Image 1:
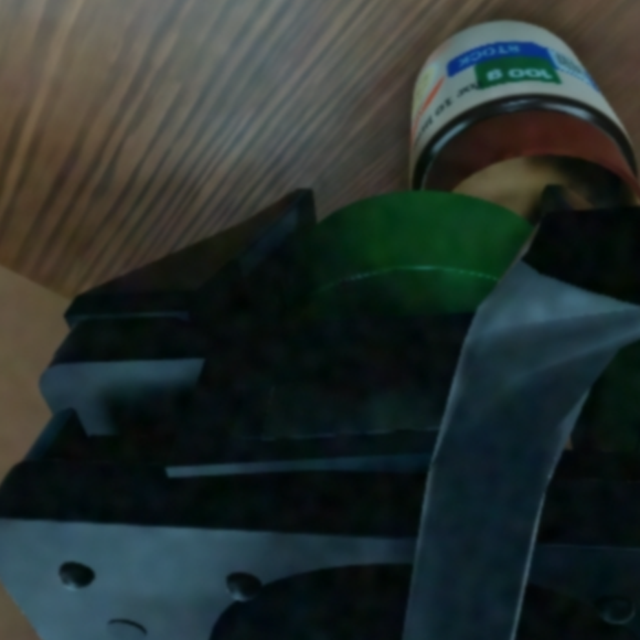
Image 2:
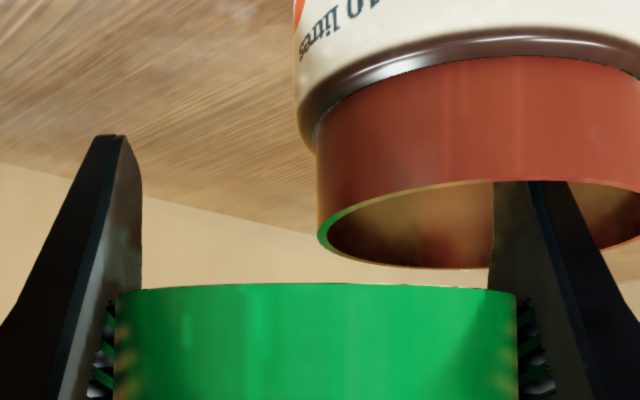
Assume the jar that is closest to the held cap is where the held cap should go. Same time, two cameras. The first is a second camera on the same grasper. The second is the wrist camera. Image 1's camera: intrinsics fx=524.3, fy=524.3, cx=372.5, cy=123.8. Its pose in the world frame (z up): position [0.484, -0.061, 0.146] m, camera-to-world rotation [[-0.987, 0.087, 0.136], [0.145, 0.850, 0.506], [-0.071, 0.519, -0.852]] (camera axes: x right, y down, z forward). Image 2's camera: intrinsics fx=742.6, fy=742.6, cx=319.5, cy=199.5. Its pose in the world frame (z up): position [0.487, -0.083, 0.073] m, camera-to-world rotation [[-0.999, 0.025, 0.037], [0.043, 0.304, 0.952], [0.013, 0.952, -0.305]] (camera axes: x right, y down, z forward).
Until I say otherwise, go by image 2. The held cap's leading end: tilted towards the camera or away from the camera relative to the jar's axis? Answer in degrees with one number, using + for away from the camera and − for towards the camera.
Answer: -7
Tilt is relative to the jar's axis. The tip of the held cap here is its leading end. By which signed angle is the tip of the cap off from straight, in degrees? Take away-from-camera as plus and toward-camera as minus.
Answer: -7°
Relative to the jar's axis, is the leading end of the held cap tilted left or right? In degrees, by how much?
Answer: Right, 1 deg
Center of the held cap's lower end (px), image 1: (424, 282)
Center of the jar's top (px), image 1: (534, 240)
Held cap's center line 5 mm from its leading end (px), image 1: (424, 298)
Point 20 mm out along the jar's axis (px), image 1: (551, 301)
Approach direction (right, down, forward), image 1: [0.07, -0.52, 0.85]
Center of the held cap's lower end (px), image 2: (316, 298)
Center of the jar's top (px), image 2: (486, 233)
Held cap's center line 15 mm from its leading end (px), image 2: (316, 387)
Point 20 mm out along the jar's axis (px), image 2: (496, 350)
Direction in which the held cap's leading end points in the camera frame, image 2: [0.00, -0.98, 0.19]
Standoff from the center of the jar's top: 10 mm
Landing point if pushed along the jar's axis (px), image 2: (315, 240)
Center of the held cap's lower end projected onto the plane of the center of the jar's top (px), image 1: (423, 253)
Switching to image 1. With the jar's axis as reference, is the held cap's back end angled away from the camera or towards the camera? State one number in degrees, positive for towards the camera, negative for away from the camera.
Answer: -7
